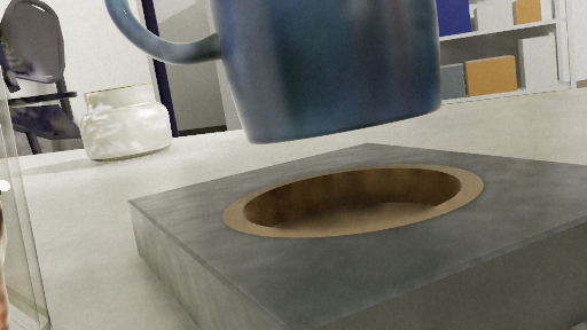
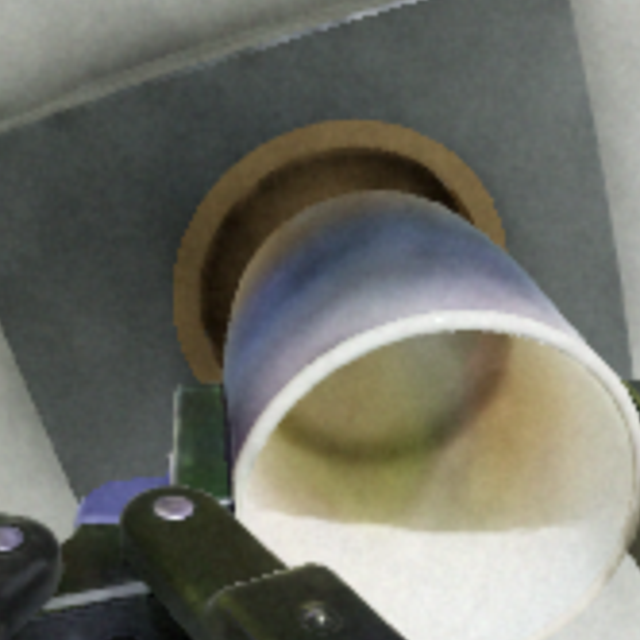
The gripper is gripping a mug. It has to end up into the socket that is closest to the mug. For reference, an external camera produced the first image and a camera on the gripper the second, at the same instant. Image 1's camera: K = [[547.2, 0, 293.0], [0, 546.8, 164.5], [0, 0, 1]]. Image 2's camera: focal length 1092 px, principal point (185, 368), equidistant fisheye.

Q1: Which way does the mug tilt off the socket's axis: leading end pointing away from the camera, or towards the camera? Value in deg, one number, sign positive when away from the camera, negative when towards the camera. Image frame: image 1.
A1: -4
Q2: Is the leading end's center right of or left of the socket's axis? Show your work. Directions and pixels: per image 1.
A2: Leading end at (343, 127), socket at (349, 193)
Gap along the axis ≈ 19.2 mm
Pushed straight in, it lands at (352, 193)
Its miss has a component of 3.3 px right
Scale that way ≈ 3.53 px/mm
Offset = 3.3 / 3.53 = 0.9 mm
Final answer: Right
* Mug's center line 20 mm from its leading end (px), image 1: (330, 55)
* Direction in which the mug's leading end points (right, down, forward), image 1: [0.19, 0.98, 0.10]
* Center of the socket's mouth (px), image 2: (345, 291)
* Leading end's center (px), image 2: (370, 323)
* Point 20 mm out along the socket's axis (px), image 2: (369, 329)
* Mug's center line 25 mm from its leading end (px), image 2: (393, 382)
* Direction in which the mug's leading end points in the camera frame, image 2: [-0.01, -0.44, 0.90]
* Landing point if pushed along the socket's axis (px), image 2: (347, 287)
